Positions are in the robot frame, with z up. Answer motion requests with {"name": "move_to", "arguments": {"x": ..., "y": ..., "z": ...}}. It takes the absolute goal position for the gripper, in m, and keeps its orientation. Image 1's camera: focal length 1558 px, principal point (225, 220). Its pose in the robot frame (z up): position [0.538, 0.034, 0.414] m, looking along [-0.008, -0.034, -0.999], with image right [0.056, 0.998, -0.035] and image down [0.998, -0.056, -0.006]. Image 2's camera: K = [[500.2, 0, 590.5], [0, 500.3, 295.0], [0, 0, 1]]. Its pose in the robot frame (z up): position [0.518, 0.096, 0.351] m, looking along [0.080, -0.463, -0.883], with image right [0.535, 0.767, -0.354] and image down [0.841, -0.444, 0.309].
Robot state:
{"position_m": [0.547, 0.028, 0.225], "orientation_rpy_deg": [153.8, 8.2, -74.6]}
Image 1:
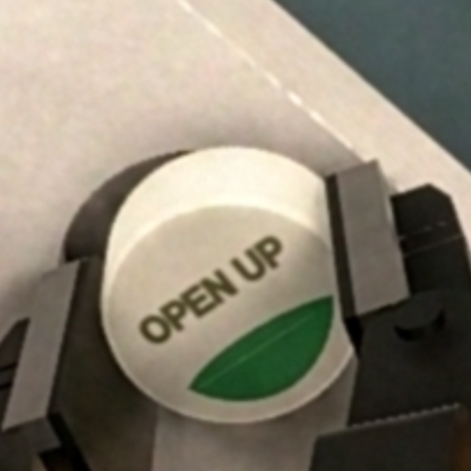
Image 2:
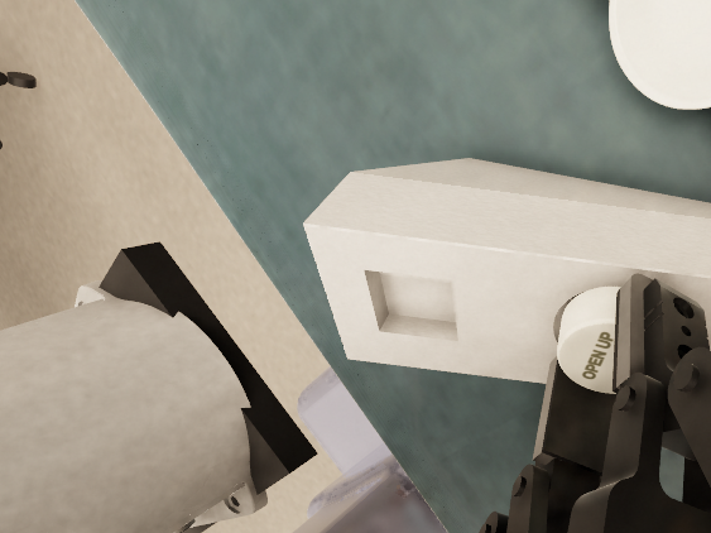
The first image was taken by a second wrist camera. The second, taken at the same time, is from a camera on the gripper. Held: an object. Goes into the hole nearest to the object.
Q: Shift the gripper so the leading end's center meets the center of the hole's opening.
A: {"name": "move_to", "arguments": {"x": 0.549, "y": 0.024, "z": 0.220}}

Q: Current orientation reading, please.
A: [153.8, 8.2, -74.6]

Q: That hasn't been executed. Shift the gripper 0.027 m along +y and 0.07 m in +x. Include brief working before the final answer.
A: Now at [0.547, 0.028, 0.225]
Move by [0.070, 0.027, 0.000]
x: 0.547 + 0.070 = 0.617
y: 0.028 + 0.027 = 0.055
z: 0.225 + 0.000 = 0.225
Answer: {"name": "move_to", "arguments": {"x": 0.617, "y": 0.055, "z": 0.225}}
